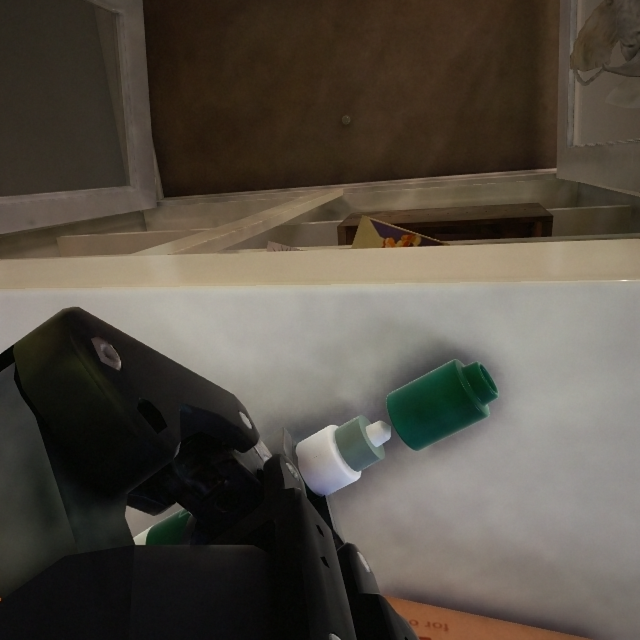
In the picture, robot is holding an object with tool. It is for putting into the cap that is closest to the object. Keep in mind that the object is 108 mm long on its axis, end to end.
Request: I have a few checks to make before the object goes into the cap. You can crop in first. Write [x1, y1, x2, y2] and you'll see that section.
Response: [280, 290, 470, 480]
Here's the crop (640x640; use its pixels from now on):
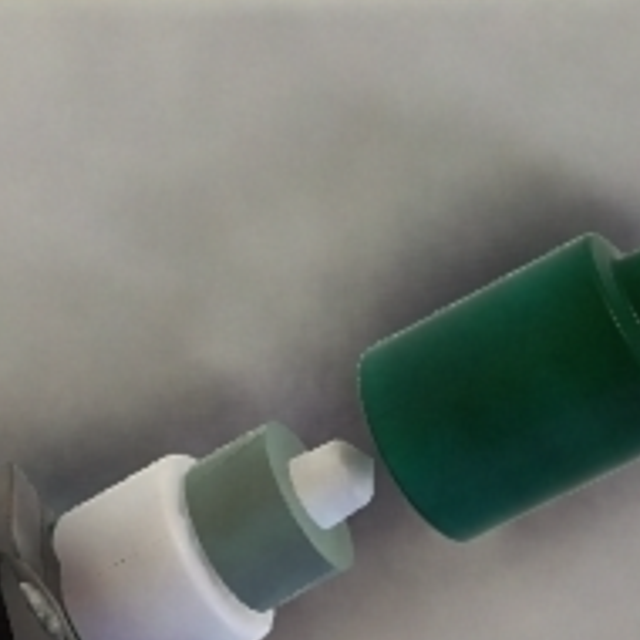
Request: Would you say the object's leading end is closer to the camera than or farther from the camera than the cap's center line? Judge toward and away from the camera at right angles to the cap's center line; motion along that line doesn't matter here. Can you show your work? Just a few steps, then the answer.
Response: Leading end at (373, 459), cap at (416, 444)
Gap along the axis ≈ 3.3 mm
Pushed straight in, it lands at (405, 443)
Its miss has a component of 8.9 px closer to the camera
Scale that way ≈ 3.96 px/mm
Offset = 8.9 / 3.96 = 2.2 mm
Answer: Closer
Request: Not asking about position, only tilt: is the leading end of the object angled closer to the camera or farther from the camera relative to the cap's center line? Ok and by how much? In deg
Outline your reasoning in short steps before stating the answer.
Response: Leading end at (373, 459)
30 mm back along its center line: (98, 607)
If it were straight, that would be at (113, 592)
The difference has a component of 21.7 px closer to the camera
At about 5.74 px/mm, that's 21.7 / 5.74 = 3.8 mm
Its back end leans asin(3.8 / 30) = 7° that way, so its leading end points farther from the camera
Answer: Farther, 7°
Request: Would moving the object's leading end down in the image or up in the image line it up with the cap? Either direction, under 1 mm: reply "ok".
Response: ok
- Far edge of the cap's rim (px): (444, 430)
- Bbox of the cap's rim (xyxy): [359, 357, 470, 536]
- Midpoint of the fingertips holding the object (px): (10, 626)
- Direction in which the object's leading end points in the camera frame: [0.81, -0.52, -0.26]
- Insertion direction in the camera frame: [0.77, -0.51, -0.38]
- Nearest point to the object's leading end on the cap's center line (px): (385, 460)
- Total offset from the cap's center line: 2.3 mm
